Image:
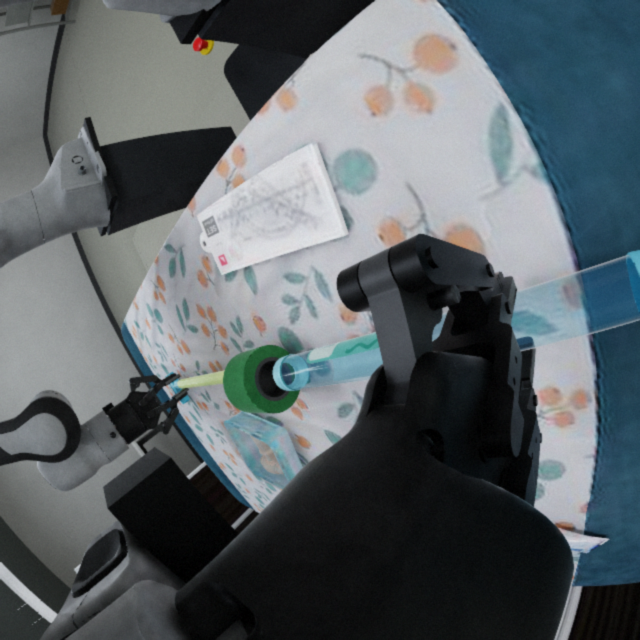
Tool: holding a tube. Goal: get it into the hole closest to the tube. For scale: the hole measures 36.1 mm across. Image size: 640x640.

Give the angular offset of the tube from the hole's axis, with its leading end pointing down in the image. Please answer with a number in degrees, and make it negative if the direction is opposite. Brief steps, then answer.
Leading end at [286, 373]
50 mm back along its center line: [323, 366]
If it were straight, that would be at [323, 367]
The difference has a component of 0.8 px up in the image
At about 1.28 px/mm, that's 0.8 / 1.28 = 0.6 mm
Its rear end leans asin(0.6 / 50) = 1° that way, so its leading end points down in the image
=> 1
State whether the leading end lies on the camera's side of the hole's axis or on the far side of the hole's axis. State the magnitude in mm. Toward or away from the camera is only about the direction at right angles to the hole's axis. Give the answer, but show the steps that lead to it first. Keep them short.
Leading end at [286, 373], hole at [274, 378]
Gap along the axis ≈ 28.1 mm
Pushed straight in, it lands at [269, 376]
Its miss has a component of 4.4 px towards the camera
Scale that way ≈ 0.86 px/mm
Offset = 4.4 / 0.86 = 5.1 mm
=> Camera's side, 5.1 mm
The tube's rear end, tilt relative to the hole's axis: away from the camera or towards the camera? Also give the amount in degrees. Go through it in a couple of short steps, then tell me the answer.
If it were straight, the tube would be seen about 36° from end-on
It's seen about 36° from end-on
Its rear end leans 36 - 36 = 0°
=> 0°
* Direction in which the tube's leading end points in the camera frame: [-0.66, 0.24, 0.72]
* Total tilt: 1°
